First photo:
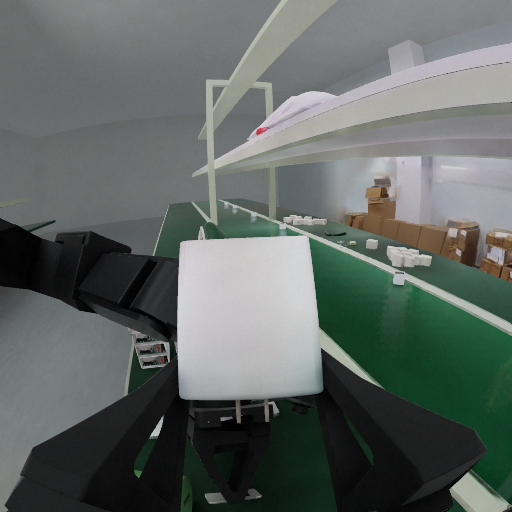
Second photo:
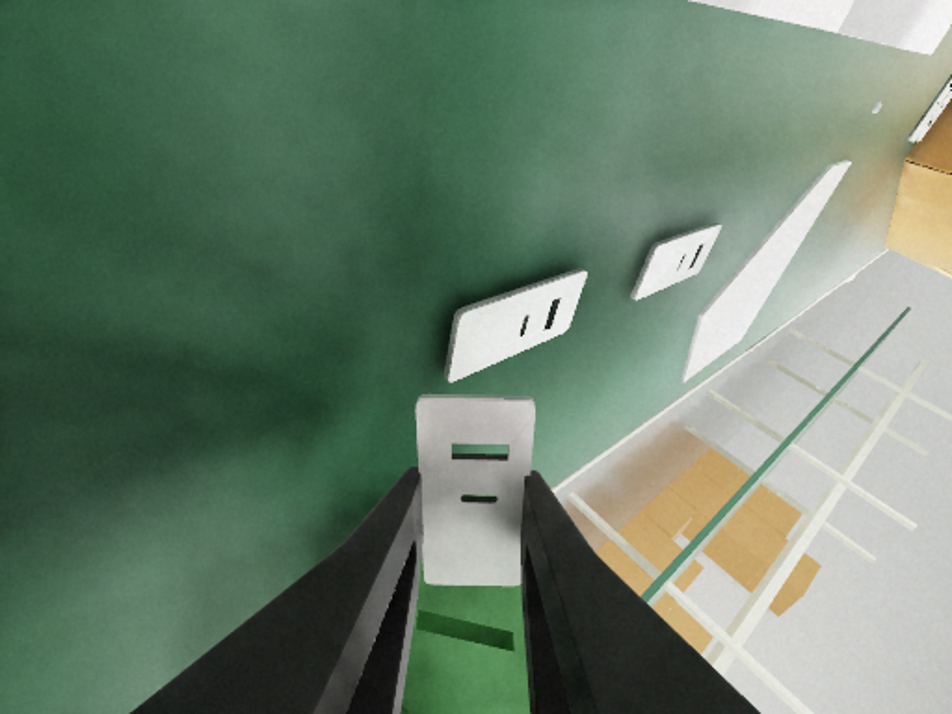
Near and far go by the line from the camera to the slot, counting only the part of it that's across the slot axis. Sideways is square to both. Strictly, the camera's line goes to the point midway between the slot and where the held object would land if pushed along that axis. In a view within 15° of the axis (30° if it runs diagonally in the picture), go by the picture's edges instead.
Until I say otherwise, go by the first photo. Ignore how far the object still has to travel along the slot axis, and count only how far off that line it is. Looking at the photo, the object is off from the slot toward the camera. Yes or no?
No

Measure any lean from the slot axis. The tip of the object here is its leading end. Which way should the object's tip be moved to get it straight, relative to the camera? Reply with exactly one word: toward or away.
away

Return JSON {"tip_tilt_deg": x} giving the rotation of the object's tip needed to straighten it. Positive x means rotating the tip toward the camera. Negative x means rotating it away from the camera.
{"tip_tilt_deg": -18}

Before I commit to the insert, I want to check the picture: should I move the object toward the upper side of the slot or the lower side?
Move it toward the lower side in the picture.

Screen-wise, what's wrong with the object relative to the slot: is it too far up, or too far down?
It's too far up on the screen.

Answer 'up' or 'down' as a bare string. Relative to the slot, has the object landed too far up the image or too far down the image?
up

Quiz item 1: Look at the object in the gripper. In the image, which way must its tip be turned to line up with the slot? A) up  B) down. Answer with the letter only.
A

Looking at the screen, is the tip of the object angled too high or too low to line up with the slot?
Too low

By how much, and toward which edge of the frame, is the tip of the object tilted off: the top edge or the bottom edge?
7° toward the bottom edge
